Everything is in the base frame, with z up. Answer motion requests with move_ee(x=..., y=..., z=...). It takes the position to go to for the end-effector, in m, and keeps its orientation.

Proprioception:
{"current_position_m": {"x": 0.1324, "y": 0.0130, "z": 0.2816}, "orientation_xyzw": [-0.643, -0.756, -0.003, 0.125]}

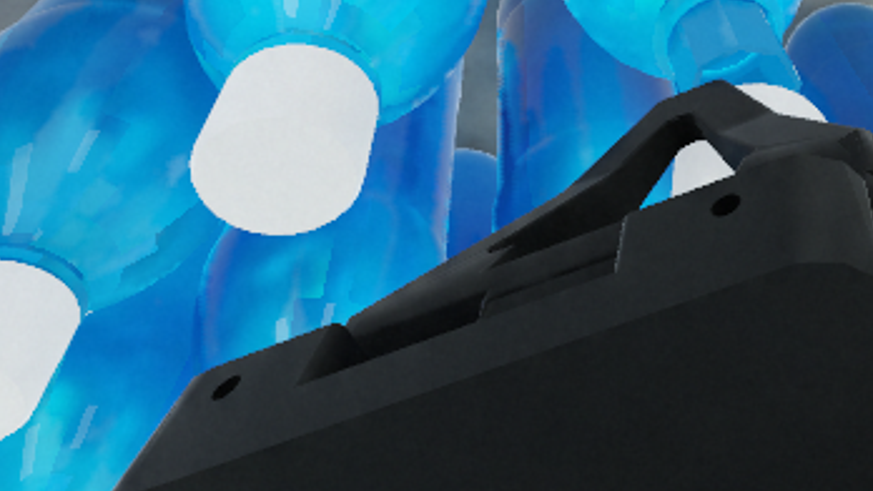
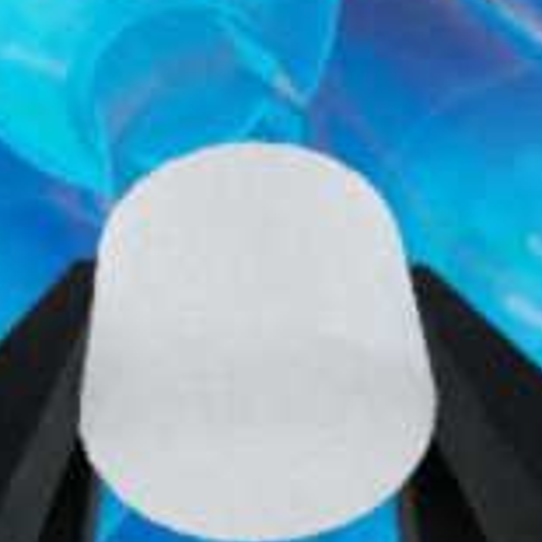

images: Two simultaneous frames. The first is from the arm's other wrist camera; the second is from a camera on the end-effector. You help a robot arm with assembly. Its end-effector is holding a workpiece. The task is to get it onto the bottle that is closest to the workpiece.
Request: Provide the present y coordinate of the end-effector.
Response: 0.0130 m

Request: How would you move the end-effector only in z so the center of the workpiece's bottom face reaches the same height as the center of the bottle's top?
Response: move_ee(x=0.1324, y=0.0130, z=0.2632)
